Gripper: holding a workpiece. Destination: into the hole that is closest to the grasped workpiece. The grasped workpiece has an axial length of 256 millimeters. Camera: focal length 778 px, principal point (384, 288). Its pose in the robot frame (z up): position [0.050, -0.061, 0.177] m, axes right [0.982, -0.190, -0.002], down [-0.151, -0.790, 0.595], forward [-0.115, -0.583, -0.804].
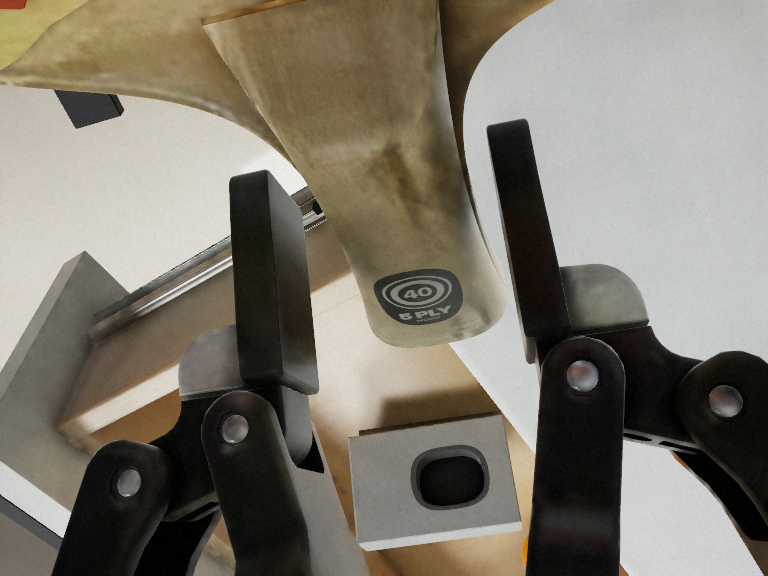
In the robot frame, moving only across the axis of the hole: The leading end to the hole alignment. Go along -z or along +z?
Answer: -z
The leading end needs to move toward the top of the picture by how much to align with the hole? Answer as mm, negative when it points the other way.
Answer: 15.9
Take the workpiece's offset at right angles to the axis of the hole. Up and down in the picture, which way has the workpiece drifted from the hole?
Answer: Down
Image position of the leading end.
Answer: (435, 296)
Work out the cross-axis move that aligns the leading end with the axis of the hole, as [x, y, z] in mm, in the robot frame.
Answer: [-21.6, 8.4, -15.8]
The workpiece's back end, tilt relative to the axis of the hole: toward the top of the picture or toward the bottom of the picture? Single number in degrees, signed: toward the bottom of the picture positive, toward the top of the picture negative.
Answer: 1
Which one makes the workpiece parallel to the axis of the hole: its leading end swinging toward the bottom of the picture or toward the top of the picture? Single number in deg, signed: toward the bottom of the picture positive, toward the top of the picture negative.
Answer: 1
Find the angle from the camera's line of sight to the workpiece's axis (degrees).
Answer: 24°
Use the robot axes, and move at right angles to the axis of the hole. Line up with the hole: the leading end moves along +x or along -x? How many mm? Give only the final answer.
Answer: -x, 21.6 mm
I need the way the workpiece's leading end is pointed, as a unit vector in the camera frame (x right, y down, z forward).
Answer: [0.18, 0.39, 0.90]
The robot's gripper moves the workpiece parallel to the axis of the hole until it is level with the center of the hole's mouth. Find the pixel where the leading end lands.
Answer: (491, 503)
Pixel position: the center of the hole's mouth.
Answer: (449, 477)
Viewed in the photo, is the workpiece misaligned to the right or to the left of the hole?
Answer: Right
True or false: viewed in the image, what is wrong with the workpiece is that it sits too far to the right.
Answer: True
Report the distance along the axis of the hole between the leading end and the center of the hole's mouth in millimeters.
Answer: Can't tell exactly from nearly end-on: probably 269 to 316 mm. A side view would help.
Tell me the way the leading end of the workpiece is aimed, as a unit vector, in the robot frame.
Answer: [0.01, -0.87, -0.49]
